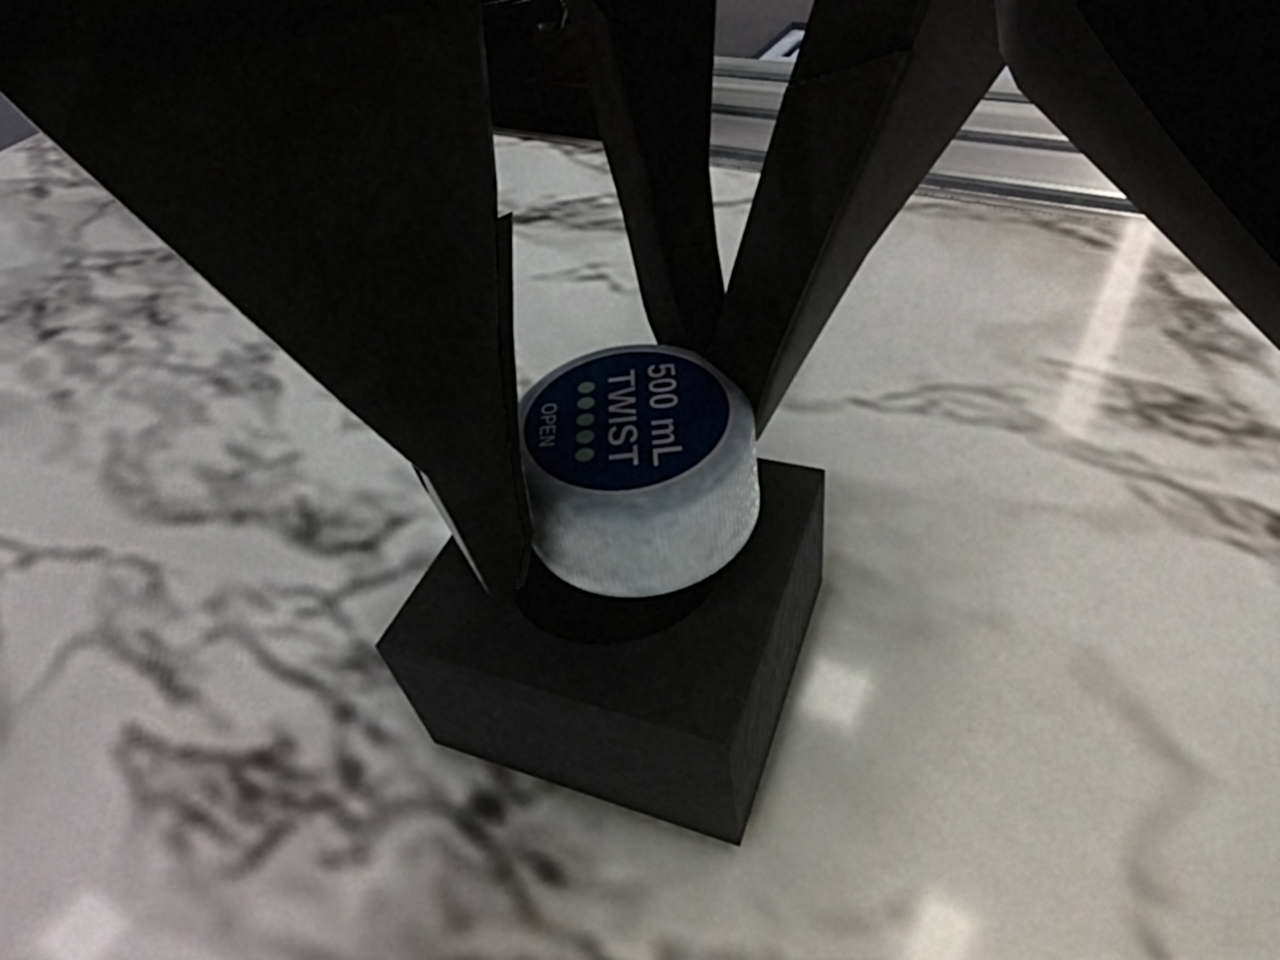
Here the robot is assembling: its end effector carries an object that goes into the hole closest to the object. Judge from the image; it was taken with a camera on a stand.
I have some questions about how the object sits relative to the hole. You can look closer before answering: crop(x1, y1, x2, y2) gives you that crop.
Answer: crop(380, 320, 850, 790)
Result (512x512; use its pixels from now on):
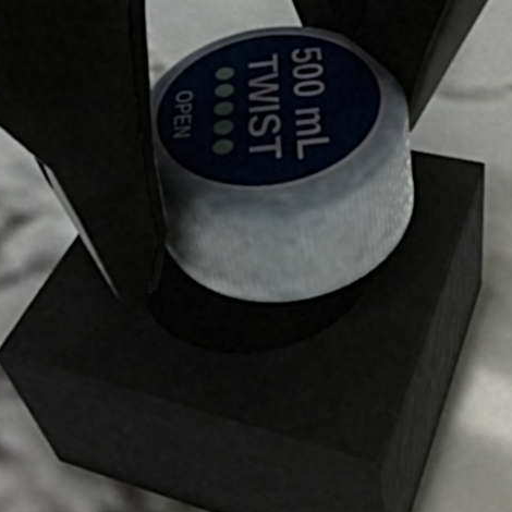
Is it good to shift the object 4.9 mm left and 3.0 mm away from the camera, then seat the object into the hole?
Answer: Yes. It's already straight, so go ahead.
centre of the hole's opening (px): (255, 250)
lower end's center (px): (285, 199)
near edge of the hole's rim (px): (274, 349)
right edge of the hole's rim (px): (374, 224)
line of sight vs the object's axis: 43°
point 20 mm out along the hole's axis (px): (229, 138)
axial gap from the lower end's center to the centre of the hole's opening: 11.2 mm
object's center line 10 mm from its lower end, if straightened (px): (273, 139)
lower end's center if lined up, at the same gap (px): (241, 190)
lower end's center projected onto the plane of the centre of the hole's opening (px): (296, 259)
